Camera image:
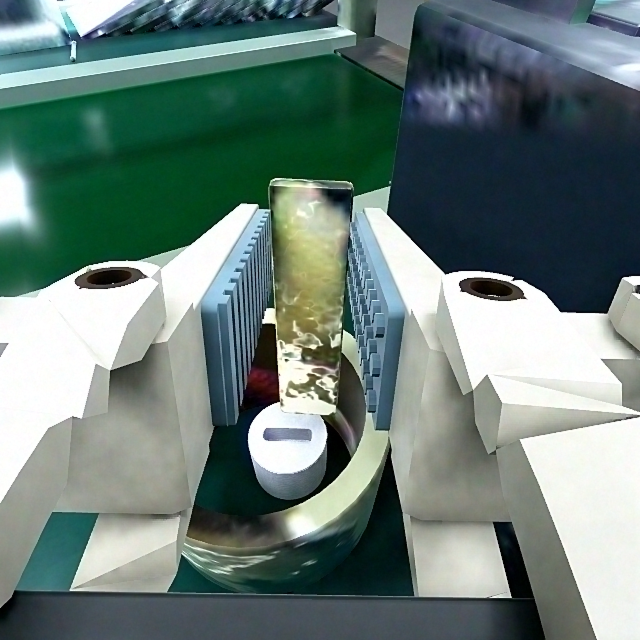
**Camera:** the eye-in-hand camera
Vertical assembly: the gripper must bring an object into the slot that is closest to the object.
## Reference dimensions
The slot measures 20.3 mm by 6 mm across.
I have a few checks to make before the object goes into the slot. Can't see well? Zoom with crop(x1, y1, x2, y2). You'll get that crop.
crop(180, 260, 480, 560)
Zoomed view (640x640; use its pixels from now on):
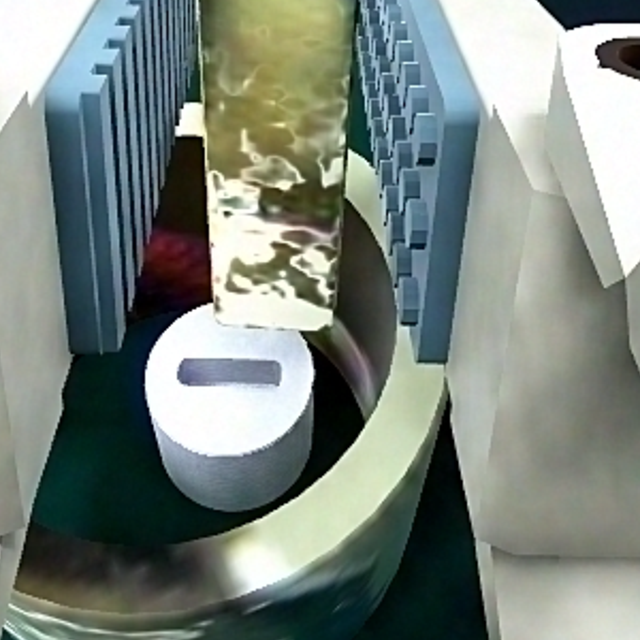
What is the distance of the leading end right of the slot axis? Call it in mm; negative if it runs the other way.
8.5
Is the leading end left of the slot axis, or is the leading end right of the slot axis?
Right
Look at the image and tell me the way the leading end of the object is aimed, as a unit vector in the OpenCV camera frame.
[-0.02, 0.77, 0.64]
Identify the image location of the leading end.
[274, 321]
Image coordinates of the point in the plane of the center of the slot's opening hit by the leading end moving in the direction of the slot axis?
[276, 407]
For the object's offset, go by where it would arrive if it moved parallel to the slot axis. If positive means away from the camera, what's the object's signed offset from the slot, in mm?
-7.9 mm
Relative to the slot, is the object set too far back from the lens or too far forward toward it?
Too far forward toward the lens, 7.9 mm.
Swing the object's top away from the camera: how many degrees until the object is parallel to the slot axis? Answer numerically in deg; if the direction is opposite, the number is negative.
-7.9
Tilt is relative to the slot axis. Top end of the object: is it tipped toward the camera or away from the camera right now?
away
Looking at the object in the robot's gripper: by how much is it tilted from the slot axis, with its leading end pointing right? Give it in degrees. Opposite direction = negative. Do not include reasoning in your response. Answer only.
-1.8
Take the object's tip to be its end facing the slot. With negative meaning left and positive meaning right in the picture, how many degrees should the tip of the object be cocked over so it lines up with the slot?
1.8°
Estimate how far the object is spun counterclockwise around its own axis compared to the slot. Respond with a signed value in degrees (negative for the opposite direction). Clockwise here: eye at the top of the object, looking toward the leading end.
-1.9
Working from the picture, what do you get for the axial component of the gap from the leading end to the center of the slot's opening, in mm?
31.3 mm
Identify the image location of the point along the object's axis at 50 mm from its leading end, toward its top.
[277, 71]
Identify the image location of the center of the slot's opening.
[229, 372]
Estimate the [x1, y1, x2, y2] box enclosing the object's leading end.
[215, 306, 334, 336]
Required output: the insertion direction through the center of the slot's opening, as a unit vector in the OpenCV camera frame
[-0.01, 0.67, 0.74]
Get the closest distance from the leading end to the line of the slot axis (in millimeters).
11.6 mm
